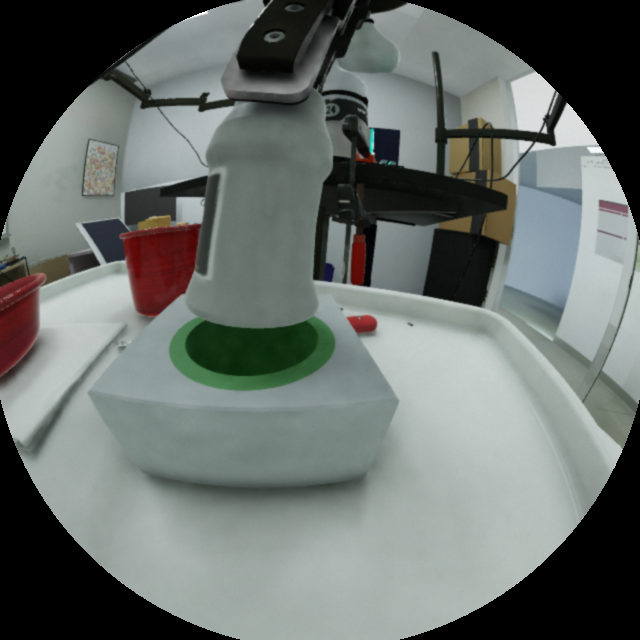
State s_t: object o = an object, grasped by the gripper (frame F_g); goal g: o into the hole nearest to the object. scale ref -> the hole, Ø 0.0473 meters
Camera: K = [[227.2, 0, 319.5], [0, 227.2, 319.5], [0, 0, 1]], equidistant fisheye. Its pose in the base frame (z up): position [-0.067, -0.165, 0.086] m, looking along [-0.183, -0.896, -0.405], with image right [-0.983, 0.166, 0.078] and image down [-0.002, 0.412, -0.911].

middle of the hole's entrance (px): (251, 334)

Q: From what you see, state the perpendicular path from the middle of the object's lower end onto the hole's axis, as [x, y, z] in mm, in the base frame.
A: [0.7, 0.3, 0.0]
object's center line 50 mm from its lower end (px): (271, 148)

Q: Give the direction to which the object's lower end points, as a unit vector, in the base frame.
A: [0.08, 0.03, -1.00]
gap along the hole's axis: 12 mm
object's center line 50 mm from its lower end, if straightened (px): (257, 146)

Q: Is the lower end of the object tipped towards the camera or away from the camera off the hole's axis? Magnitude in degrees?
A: towards, 1 degree

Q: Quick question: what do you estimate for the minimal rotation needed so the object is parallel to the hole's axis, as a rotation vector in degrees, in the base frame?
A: [-2, 5, 0]

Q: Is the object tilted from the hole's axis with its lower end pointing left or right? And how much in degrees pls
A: left, 5 degrees

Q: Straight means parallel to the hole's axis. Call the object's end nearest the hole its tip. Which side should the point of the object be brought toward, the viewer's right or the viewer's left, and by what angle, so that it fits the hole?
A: The viewer's right, 5°
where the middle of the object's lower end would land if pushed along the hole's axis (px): (253, 333)

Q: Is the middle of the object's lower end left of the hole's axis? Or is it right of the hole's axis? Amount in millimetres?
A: right, 1 mm

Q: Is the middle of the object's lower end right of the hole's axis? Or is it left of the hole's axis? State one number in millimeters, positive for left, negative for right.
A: -1
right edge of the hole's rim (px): (315, 330)
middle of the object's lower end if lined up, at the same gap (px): (249, 301)

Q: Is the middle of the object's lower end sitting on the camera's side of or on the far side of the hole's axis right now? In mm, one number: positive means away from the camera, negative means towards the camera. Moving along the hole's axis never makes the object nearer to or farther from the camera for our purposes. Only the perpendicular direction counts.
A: 0
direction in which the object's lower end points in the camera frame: [-0.15, 0.92, 0.36]
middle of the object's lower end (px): (251, 300)
